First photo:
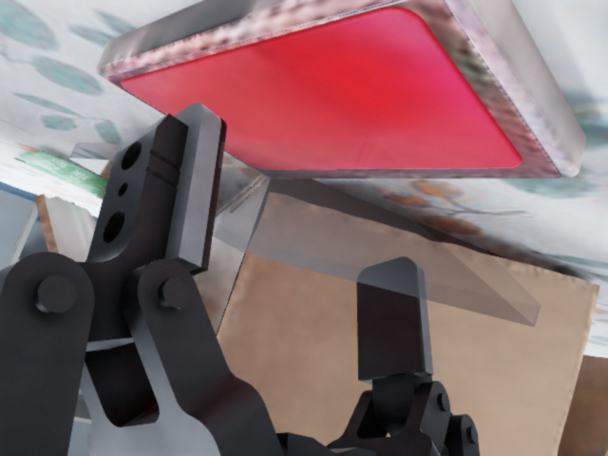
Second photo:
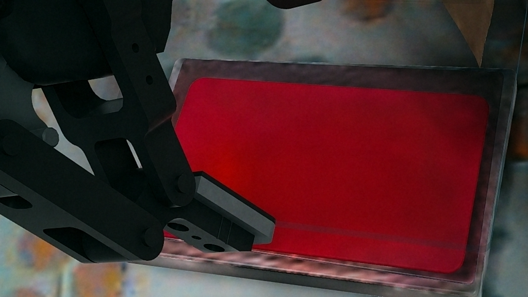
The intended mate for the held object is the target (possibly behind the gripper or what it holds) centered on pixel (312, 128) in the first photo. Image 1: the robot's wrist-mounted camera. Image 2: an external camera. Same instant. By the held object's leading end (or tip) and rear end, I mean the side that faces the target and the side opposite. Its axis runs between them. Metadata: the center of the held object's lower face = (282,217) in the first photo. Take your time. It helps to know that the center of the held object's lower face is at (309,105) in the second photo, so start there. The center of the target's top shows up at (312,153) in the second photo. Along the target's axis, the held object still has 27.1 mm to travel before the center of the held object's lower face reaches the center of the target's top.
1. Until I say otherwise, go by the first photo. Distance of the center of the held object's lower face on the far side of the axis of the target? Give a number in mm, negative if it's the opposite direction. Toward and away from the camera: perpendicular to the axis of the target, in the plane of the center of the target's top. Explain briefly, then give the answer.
The first photo: leading end at (282,217), target at (312,128)
The second photo: leading end at (309,105), target at (312,153)
Let g be the gap along the axis, d the offset away from the first photo's camera, and s the offset to the right in the first photo
s ≈ -0.1 mm
In the first photo it looks 26.9 mm out along the axis: 0.93 g + 0.37 d = 26.9
In the second photo it looks 4.9 mm across the axis (right is positive): 0.98 d - 0.18 s = 4.9
Solving: g = 26.9 mm, d = 5.0 mm
=> 5.0
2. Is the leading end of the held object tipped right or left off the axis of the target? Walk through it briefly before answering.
Leading end at (282,217)
10 mm back along its center line: (269,248)
If it were straight, that would be at (272,249)
The difference has a component of 2.9 px left
At about 3.44 px/mm, that's 2.9 / 3.44 = 0.8 mm
Its rear end leans asin(0.8 / 10) = 5° that way, so its leading end points right
=> right
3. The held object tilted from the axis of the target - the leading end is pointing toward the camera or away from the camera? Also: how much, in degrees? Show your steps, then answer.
Leading end at (282,217)
10 mm back along its center line: (269,248)
If it were straight, that would be at (272,249)
The difference has a component of 0.0 px toward the camera
At about 0.47 px/mm, that's 0.0 / 0.47 = 0.0 mm
Its rear end leans asin(0.0 / 10) = 0° that way
=> 0°
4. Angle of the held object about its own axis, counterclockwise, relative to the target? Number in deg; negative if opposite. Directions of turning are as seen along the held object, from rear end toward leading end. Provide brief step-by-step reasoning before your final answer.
Across its leading end, its midline runs from (166,142) to (362,268)
Matched to the target, that would run from (167,142) to (360,267)
So it's rolled about 1° counterclockwise
=> 1
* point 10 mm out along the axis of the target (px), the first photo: (301,159)
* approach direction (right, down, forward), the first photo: [0.30, -0.94, 0.19]
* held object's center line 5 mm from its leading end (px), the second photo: (306,97)
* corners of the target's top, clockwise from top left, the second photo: (184,50), (505,71), (473,283), (121,235)
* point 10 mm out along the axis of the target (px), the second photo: (306,139)
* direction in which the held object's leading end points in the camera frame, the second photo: [0.21, 0.43, 0.88]
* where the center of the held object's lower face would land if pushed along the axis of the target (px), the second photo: (325,147)
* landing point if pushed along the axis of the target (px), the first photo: (309,134)
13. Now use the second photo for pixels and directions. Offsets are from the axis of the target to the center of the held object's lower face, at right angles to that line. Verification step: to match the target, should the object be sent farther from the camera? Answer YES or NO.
NO
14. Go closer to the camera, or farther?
Closer.
